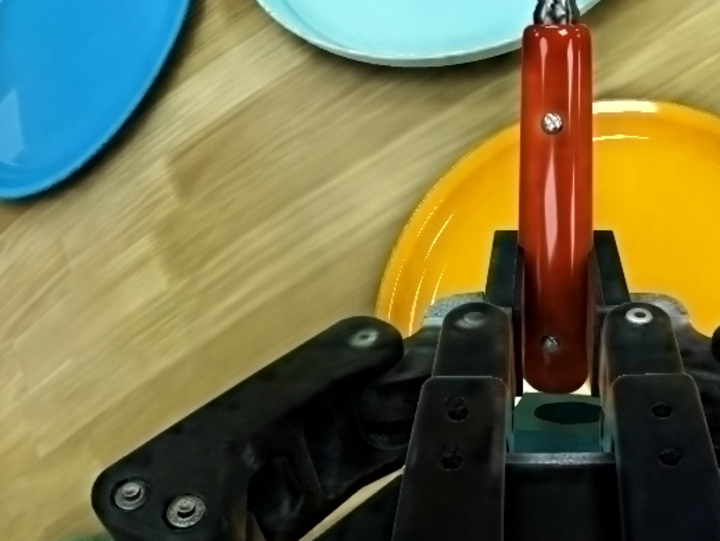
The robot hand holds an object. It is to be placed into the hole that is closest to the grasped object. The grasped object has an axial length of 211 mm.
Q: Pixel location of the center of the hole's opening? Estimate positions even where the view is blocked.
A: [571, 412]

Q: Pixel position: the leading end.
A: [555, 390]

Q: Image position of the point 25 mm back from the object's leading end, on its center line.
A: [555, 299]

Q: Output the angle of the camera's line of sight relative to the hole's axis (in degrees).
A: 68

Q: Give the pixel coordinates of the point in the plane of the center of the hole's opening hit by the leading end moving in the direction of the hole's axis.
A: [555, 412]

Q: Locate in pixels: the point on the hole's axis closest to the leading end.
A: [571, 390]

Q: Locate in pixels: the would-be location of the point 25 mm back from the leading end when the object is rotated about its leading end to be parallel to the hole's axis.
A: [554, 292]

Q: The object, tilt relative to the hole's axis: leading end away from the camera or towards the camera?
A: Away

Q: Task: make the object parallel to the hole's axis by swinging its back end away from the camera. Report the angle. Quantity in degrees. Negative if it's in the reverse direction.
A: 13
